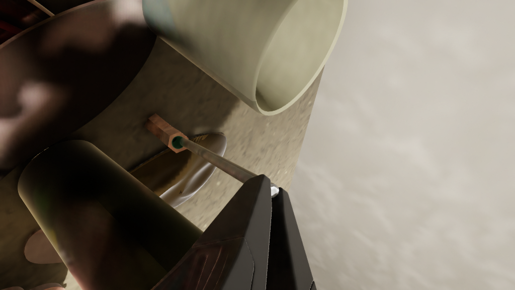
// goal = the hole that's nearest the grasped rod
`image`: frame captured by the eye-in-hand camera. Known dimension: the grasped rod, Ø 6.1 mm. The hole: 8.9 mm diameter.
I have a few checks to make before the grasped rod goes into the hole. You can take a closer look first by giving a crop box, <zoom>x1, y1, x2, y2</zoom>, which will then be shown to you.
<zoom>140, 90, 240, 190</zoom>
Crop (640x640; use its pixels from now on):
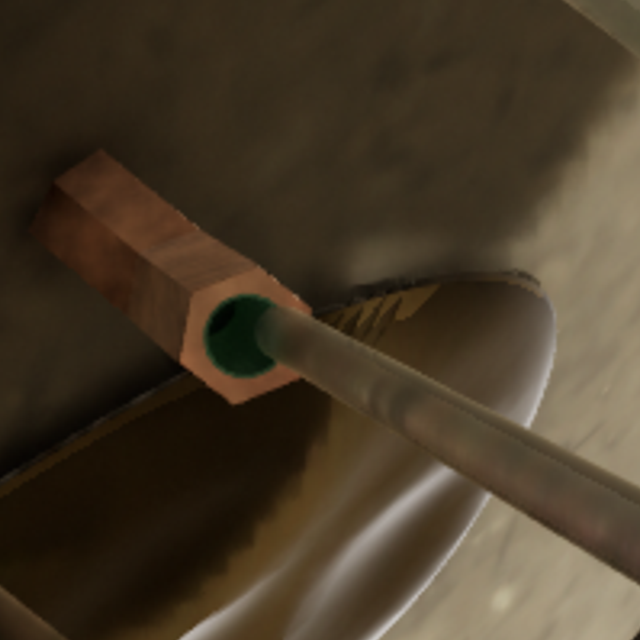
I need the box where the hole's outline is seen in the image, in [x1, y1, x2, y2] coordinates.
[207, 297, 285, 374]
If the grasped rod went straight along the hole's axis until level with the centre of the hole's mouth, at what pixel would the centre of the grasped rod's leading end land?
[279, 330]
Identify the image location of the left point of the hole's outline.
[207, 339]
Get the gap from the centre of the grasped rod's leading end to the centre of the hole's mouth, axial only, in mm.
0 mm
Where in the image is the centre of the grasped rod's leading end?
[279, 331]
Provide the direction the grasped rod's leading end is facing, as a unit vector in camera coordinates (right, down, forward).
[-0.44, -0.15, 0.89]
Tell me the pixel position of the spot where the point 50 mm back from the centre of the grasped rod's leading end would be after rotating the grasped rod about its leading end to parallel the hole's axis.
[405, 418]
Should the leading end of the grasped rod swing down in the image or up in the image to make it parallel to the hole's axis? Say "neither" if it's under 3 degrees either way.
neither
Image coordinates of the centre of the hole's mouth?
[246, 336]
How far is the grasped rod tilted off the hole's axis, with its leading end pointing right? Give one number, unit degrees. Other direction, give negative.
-0.7
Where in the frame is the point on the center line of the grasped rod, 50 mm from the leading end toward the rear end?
[411, 405]
